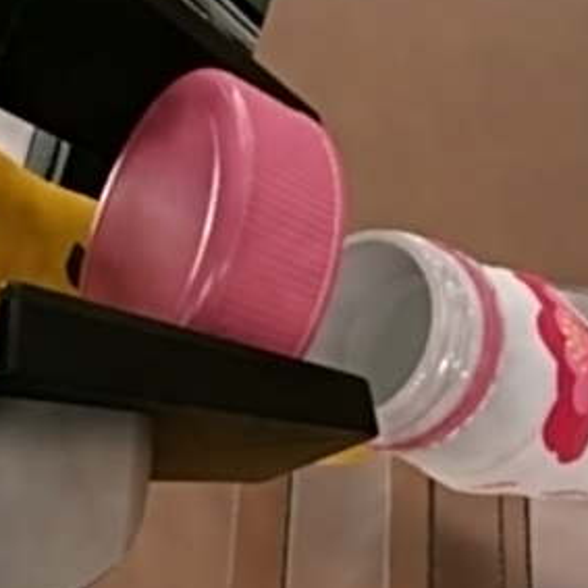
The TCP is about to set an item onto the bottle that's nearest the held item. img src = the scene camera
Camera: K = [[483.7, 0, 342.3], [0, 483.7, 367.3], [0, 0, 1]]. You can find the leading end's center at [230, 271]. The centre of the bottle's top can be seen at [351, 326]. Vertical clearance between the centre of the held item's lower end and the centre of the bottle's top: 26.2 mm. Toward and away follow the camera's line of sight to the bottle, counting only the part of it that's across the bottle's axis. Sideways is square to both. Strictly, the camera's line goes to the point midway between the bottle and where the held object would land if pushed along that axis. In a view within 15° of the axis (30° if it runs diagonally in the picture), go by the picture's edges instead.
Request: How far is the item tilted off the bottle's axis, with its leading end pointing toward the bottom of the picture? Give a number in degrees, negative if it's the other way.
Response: -2
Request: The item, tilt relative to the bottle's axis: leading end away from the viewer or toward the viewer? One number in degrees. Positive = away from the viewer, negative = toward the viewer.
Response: -5
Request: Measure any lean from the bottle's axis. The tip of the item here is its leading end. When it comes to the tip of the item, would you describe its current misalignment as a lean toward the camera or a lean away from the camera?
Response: Toward
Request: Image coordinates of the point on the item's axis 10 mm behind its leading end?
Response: [155, 243]
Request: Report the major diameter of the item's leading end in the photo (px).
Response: 332
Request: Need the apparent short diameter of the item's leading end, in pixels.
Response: 170
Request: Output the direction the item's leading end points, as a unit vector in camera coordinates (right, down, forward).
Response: [0.69, 0.18, 0.70]
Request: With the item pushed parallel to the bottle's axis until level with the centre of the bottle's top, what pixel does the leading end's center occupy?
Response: [352, 323]
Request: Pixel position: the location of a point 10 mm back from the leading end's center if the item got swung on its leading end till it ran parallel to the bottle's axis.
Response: [159, 242]
